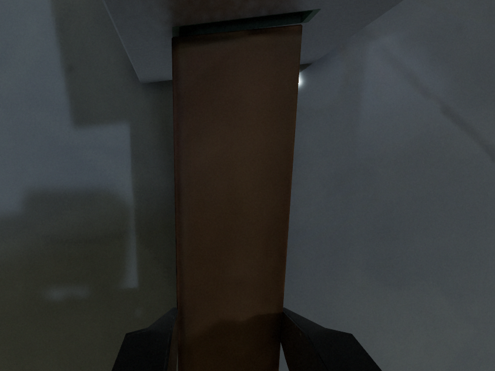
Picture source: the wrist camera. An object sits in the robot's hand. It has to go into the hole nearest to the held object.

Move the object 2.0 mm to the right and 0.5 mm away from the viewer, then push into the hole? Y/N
No. Swing the object's tail end 6° to the right, pivoting on its leading end. Turn it 9° clockwise, as seen from its tail end. Then make that move, and guide it straight in.
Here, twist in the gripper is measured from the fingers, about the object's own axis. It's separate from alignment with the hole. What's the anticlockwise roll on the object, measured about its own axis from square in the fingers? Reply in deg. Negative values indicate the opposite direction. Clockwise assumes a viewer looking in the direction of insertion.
6
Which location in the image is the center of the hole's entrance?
(243, 24)
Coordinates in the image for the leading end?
(236, 32)
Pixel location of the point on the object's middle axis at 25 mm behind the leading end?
(233, 130)
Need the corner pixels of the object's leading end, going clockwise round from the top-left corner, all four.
(171, 31), (302, 23), (298, 33), (176, 39)
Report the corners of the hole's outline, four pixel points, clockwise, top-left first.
(179, 26), (313, 10), (301, 22), (179, 37)
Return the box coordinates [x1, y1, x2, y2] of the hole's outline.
[179, 10, 313, 37]
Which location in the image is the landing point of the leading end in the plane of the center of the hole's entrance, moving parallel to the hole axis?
(235, 25)
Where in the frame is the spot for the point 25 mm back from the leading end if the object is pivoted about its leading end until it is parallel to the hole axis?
(242, 130)
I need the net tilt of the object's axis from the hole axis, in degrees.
6
